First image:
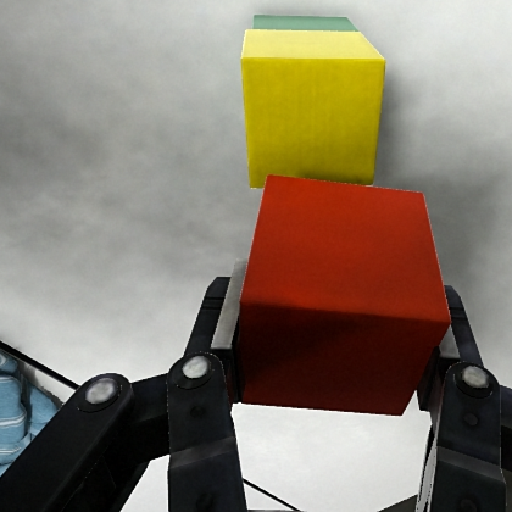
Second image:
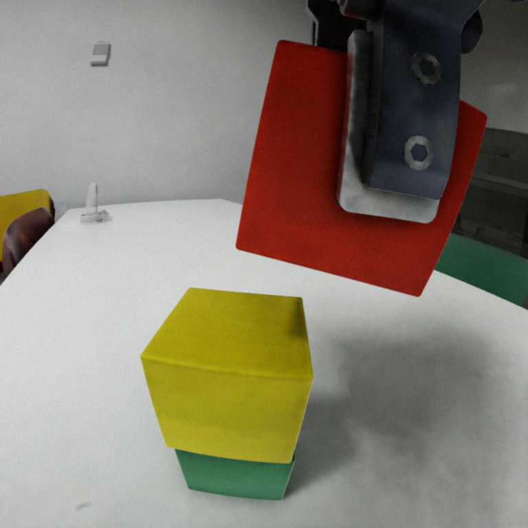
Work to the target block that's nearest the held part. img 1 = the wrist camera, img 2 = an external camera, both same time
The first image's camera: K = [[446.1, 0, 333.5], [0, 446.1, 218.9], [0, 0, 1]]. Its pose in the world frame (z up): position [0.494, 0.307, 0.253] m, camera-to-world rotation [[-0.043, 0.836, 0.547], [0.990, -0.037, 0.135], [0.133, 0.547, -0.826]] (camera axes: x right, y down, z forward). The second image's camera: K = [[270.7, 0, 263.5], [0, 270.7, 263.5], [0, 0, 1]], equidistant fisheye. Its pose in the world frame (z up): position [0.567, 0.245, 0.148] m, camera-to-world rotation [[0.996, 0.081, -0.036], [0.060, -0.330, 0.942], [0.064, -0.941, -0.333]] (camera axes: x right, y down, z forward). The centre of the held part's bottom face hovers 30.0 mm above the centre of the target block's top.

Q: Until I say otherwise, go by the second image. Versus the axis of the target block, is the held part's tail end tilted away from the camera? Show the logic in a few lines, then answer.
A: Leading end at x=328, y=239
10 mm back along its center line: x=337, y=210
If it were straight, that would be at x=332, y=208
The difference has a component of 0.9 px towards the camera
At about 0.67 px/mm, that's 0.9 / 0.67 = 1.3 mm
Its tail end leans asin(1.3 / 10) = 7° that way, so its leading end points away from the camera
=> no

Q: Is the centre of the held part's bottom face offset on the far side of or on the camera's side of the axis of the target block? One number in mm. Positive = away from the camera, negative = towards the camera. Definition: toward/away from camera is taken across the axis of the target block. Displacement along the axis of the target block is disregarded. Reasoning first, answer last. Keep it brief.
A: The second image: leading end at x=328, y=239, target block at x=235, y=322
The first image: leading end at x=335, y=238, target block at x=314, y=128
Let g be the gap along the axis, d the offset away from the second image's camera, and s the offset to the right in the second image
s ≈ 27.9 mm
In the second image it looks 26.0 mm out along the axis: 0.85 g + 0.52 d - 0.09 s = 26.0
In the first image it looks -2.1 mm across the axis (right is positive): 0.96 d - 0.28 s = -2.1
Solving: g = 29.9 mm, d = 6.0 mm
=> 6.0

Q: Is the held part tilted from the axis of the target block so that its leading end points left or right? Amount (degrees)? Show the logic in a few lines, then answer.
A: Leading end at x=328, y=239
10 mm back along its center line: x=337, y=210
If it were straight, that would be at x=332, y=208
The difference has a component of 4.8 px right
At about 3.15 px/mm, that's 4.8 / 3.15 = 1.5 mm
Its tail end leans asin(1.5 / 10) = 9° that way, so its leading end points left
=> 9° left

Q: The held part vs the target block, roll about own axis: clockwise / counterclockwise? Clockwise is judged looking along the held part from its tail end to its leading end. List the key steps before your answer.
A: Across its leading end, its midline runs from x=253, y=220 to x=396, y=259
Matched to the target block, that would run from x=252, y=221 to x=394, y=256
So it's rolled about 5° clockwise
=> clockwise

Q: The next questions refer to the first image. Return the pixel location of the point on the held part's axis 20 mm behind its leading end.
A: x=334, y=283

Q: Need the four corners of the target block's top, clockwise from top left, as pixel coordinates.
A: x=239, y=57, x=387, y=59, x=374, y=186, x=249, y=189

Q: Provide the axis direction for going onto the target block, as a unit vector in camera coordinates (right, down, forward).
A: [-0.13, -0.55, 0.83]

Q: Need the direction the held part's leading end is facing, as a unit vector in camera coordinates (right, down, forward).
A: [0.02, -0.66, 0.75]

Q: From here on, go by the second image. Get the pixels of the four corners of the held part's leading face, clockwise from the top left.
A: x=265, y=202, x=380, y=234, x=420, y=299, x=233, y=250

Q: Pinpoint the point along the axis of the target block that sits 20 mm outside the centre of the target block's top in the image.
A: x=236, y=267

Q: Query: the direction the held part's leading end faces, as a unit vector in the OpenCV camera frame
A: [-0.20, 0.86, 0.46]

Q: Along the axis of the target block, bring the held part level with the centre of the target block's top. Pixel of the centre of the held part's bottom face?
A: x=315, y=320

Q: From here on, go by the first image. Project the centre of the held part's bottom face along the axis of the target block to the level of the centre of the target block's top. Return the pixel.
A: x=325, y=195

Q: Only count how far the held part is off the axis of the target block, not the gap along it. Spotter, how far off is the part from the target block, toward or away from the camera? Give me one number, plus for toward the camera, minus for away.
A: -28.6 mm

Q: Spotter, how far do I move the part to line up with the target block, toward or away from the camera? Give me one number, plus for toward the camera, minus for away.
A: +28.6 mm
